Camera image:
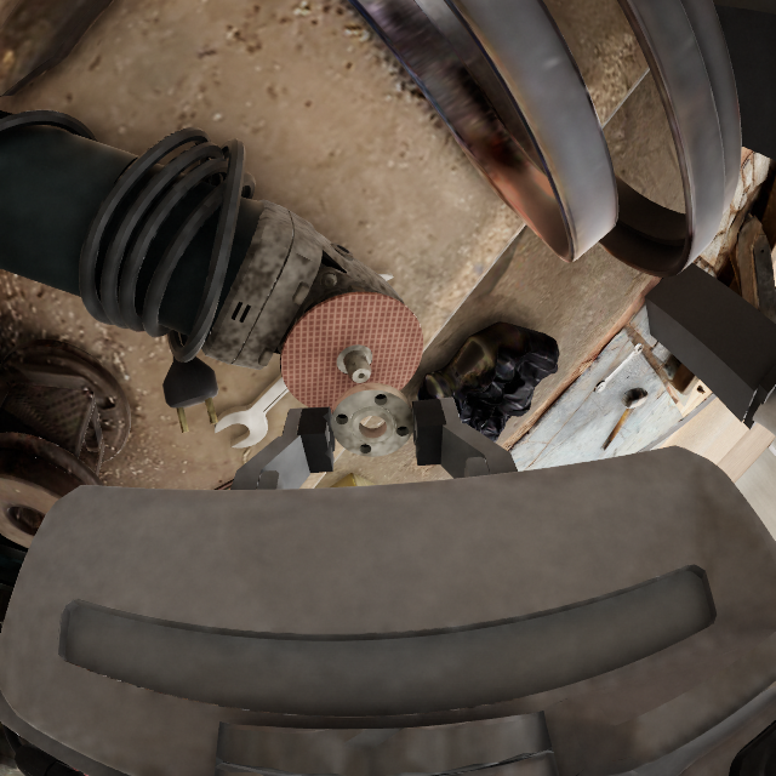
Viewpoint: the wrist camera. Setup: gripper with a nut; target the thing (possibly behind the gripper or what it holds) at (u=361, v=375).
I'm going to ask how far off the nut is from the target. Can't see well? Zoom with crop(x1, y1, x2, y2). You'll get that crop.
crop(300, 350, 430, 480)
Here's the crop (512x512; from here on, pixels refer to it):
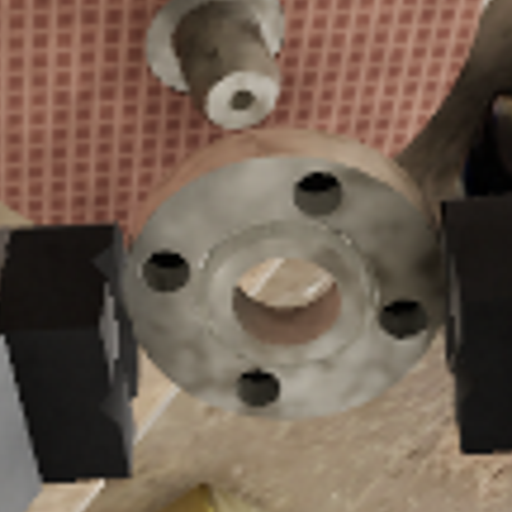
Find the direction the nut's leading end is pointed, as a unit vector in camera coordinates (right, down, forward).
[-0.04, -0.51, 0.86]
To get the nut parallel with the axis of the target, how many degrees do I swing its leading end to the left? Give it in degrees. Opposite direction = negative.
11.7
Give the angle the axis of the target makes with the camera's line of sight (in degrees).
42.1
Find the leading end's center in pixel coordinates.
[285, 264]
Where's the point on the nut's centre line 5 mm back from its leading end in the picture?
[286, 296]
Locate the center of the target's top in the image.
[241, 100]
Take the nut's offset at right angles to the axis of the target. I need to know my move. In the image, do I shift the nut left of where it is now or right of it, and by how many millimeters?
Right of it, 2.1 mm
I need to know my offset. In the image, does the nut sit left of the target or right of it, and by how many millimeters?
Left of it, 2.1 mm
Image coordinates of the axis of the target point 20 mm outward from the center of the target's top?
[296, 232]
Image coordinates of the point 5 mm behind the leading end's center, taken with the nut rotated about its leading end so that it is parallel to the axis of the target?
[300, 302]
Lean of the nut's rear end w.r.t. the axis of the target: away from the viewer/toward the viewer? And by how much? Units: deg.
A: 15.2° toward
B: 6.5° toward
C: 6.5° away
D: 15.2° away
A
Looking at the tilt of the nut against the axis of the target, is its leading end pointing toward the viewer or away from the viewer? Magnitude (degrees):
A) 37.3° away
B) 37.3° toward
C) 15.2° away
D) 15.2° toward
C
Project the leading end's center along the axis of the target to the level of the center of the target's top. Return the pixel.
[228, 119]
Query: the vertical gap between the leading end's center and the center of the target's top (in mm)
21.7
